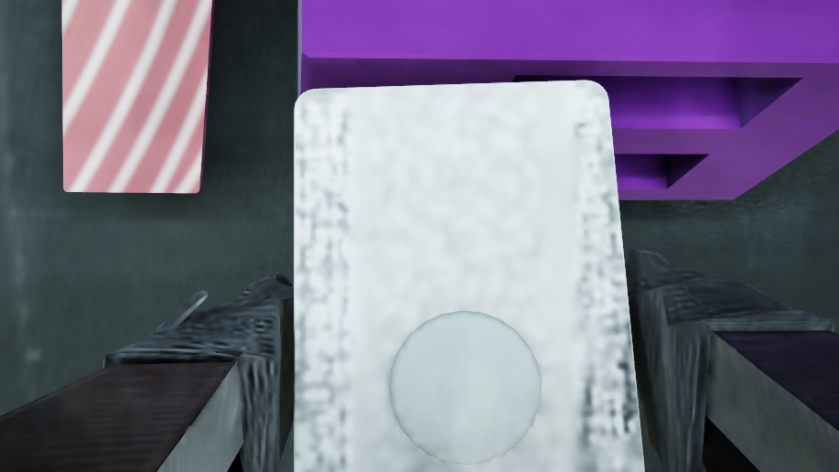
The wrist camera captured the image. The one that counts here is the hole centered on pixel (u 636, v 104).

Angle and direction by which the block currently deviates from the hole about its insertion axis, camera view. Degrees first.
6.6° counterclockwise
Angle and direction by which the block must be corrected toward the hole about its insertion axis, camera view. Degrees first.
6.6° clockwise
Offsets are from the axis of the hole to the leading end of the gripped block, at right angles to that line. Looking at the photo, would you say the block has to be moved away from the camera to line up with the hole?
Yes
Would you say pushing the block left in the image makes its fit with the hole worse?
Yes
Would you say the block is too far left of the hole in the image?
Yes
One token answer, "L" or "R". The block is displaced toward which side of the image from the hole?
L
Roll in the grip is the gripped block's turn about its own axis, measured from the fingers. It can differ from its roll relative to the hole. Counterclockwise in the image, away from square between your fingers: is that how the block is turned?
Yes
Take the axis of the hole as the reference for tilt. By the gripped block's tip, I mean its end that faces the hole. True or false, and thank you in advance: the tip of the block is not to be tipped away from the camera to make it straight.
True
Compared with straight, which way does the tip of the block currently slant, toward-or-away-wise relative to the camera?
Away from the camera
